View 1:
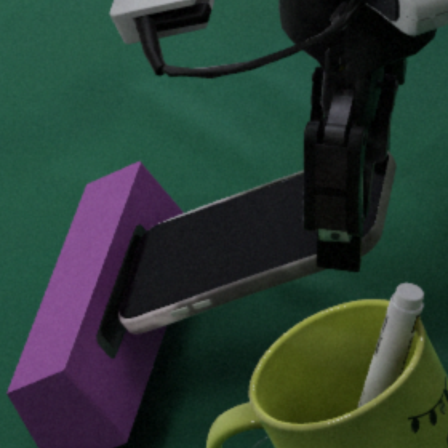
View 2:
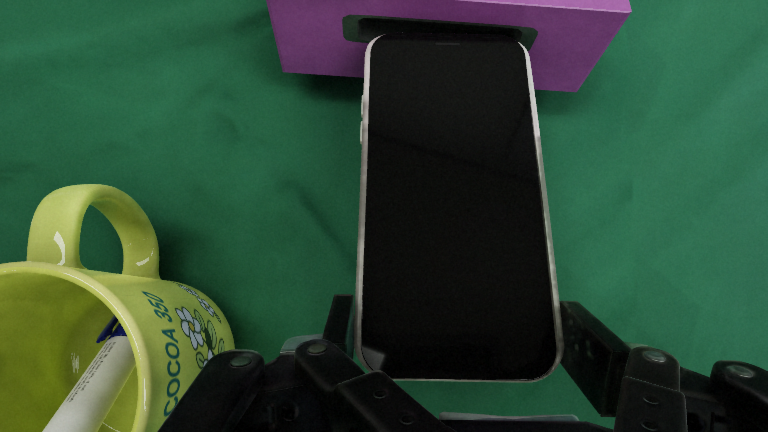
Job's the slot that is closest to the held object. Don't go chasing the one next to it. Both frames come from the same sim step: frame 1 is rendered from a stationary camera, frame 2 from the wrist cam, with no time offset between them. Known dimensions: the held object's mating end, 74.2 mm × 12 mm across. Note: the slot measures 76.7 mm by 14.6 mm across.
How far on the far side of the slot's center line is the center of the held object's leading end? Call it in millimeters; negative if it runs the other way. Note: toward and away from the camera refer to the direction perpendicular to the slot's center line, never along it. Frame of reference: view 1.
+2
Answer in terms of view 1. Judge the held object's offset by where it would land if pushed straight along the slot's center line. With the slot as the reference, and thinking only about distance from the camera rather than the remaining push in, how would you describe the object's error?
Further from the camera than the target
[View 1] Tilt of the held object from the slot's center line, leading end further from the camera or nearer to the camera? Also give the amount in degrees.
Nearer, 3.7°
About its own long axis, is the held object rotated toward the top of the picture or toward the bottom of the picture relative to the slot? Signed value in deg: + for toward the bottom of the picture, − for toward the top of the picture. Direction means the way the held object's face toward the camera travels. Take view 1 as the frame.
+2.0
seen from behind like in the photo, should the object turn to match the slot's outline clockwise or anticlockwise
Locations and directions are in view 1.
clockwise
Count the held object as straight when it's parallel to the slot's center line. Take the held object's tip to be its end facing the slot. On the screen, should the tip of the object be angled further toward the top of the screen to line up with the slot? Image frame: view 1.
No
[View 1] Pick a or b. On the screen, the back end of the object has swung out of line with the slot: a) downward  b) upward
a
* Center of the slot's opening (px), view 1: x=126, y=291
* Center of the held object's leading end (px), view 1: x=132, y=284
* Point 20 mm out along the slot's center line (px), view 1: x=157, y=278
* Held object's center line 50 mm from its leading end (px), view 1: x=215, y=255
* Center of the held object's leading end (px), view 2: x=445, y=39
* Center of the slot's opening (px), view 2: x=438, y=35
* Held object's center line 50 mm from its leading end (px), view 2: x=448, y=133
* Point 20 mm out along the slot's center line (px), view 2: x=439, y=68
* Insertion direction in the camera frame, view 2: [0.04, -0.91, 0.41]
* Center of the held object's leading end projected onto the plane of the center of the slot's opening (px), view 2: x=445, y=35
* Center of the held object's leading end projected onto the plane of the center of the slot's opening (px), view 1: x=127, y=286
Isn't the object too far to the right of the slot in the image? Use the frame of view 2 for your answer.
Yes
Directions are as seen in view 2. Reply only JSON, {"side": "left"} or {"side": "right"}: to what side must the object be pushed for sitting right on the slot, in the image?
{"side": "left"}
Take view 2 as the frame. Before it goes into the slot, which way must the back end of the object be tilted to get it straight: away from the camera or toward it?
The back end must be tilted 4.9° toward the camera.
